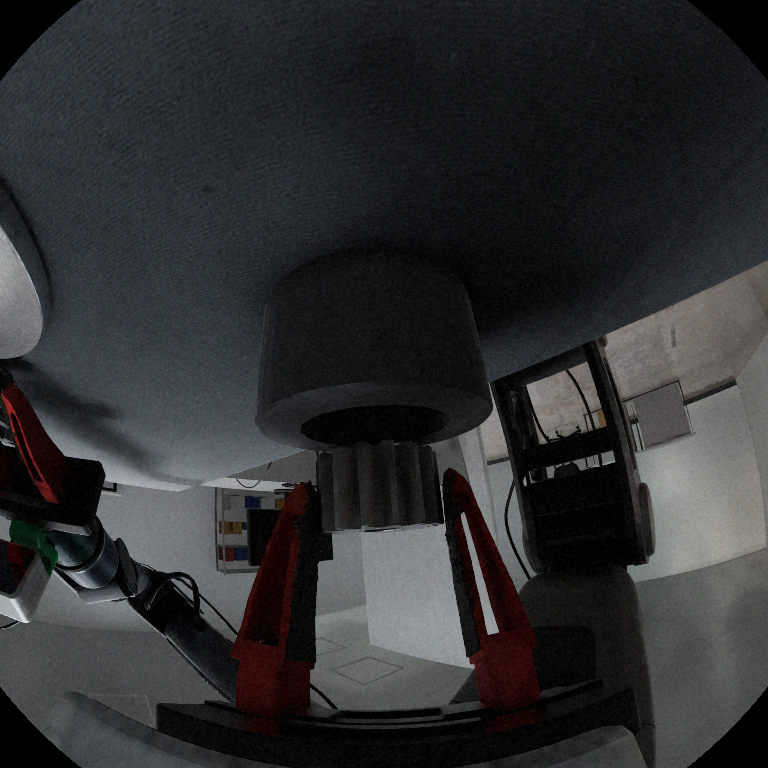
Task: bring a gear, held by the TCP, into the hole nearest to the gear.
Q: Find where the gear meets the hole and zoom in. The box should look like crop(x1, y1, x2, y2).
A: crop(210, 250, 530, 570)
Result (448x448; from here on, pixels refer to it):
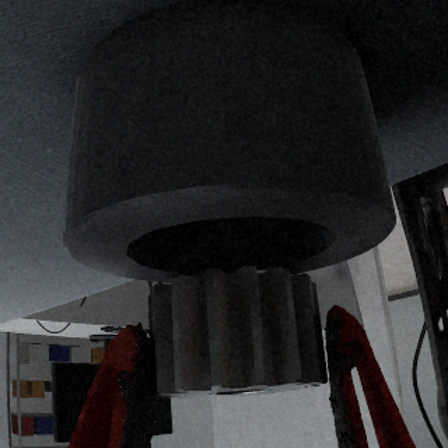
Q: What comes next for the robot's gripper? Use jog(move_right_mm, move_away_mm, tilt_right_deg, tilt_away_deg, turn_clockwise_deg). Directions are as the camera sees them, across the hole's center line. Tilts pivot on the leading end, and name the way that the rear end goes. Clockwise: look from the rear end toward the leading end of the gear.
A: jog(0.4, -23.4, 0, 5, 0)
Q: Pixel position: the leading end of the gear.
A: (232, 292)
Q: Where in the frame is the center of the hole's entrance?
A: (231, 251)
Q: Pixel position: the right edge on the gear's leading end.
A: (314, 285)
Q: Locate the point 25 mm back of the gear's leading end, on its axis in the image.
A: (239, 390)
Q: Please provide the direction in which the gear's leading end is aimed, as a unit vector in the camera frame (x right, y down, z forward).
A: [-0.08, -0.88, 0.47]
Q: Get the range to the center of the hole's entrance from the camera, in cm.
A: 9.9 cm
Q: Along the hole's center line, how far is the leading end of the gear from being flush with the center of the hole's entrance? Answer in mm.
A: 4.6 mm
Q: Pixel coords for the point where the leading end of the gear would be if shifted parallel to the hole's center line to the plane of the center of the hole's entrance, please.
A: (230, 274)
